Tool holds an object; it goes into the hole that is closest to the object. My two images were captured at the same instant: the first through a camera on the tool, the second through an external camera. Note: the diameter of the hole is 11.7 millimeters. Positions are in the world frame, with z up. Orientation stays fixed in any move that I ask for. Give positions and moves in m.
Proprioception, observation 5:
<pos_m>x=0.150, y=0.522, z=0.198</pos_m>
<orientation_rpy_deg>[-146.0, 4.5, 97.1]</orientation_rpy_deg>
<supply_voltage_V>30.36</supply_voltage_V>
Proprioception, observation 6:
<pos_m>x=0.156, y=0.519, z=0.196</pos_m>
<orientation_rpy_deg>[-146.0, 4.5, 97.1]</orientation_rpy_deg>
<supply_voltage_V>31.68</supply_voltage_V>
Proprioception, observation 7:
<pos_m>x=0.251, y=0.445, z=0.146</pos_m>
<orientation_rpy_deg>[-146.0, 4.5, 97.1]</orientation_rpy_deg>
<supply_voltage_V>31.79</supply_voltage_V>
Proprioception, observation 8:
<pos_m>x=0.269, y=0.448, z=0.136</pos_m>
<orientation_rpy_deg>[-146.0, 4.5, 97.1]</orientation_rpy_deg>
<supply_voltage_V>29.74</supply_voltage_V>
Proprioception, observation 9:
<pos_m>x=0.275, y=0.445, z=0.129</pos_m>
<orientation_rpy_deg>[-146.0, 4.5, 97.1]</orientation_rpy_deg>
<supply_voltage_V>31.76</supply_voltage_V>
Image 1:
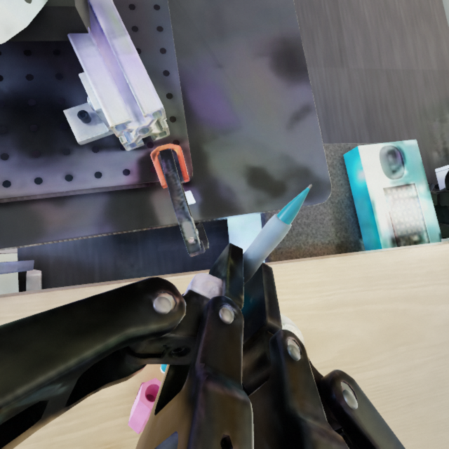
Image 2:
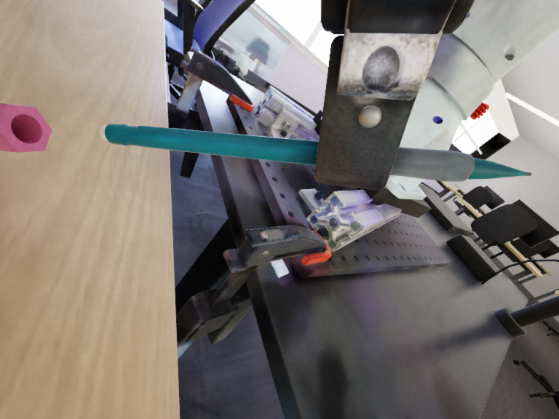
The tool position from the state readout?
x=0.275, y=0.445, z=0.129
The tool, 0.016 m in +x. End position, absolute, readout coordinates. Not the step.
x=0.291, y=0.445, z=0.129
